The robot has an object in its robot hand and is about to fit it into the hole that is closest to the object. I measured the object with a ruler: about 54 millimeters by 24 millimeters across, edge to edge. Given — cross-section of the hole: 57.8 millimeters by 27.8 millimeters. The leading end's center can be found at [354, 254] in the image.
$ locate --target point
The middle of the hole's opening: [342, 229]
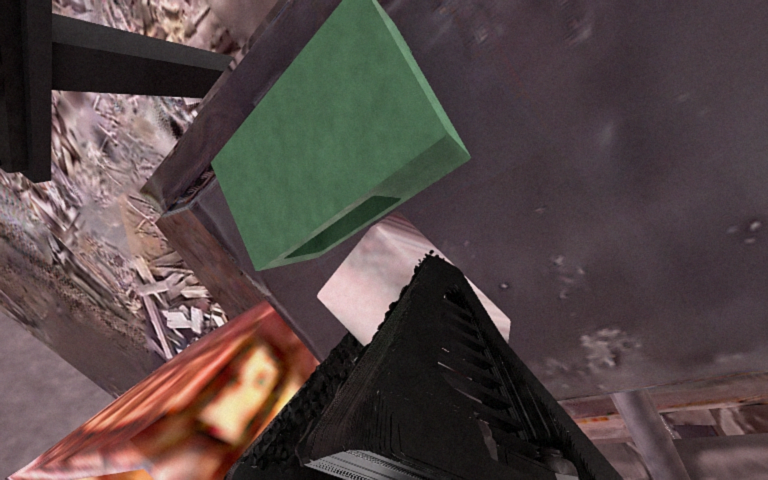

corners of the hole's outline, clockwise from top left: [282, 259], [373, 195], [402, 198], [321, 251]
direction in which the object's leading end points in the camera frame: [-0.71, -0.70, 0.08]
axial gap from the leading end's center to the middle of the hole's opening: 13.6 mm
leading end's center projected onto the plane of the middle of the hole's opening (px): [341, 228]

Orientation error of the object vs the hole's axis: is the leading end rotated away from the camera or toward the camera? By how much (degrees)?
1 degree toward

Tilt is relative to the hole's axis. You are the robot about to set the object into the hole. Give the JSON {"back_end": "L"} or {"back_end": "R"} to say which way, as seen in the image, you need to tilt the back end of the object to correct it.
{"back_end": "L"}

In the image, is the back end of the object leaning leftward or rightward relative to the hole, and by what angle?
Rightward, 19°

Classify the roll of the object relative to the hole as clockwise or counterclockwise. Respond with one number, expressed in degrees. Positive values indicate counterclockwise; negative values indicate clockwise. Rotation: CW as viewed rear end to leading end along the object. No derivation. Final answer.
11
